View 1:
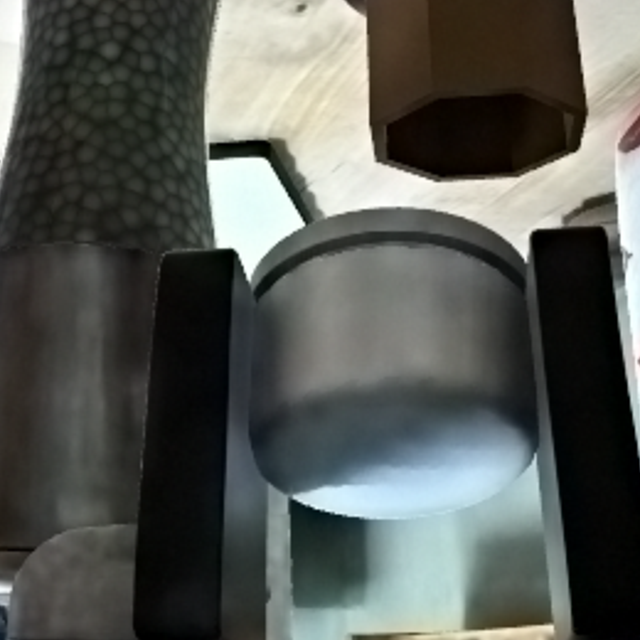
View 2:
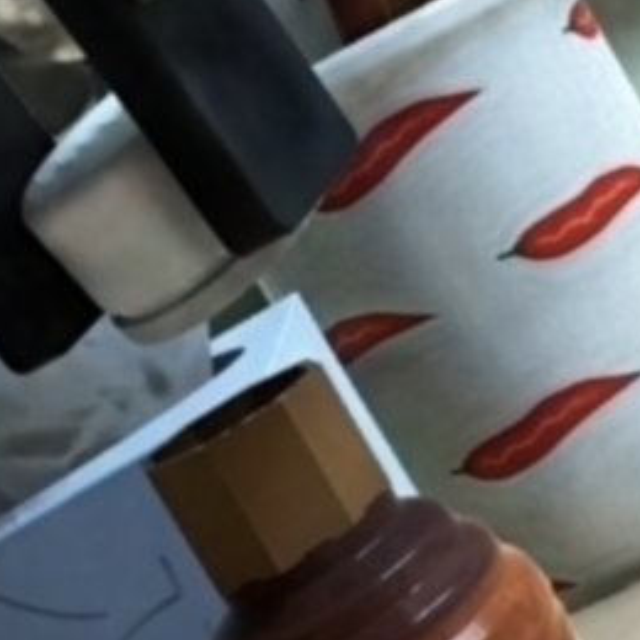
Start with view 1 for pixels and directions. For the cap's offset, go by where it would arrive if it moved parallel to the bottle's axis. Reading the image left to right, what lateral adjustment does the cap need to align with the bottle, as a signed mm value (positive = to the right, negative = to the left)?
+10.3 mm
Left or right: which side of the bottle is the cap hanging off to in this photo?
left
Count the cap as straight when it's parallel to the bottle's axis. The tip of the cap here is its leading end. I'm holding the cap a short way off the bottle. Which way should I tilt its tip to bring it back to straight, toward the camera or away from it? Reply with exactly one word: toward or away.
toward
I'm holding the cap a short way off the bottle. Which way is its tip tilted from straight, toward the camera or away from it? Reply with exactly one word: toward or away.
away
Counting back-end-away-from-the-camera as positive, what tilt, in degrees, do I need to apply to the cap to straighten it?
20 degrees
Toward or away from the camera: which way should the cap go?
Toward the camera
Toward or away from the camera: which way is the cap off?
Away from the camera
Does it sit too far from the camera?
Yes.
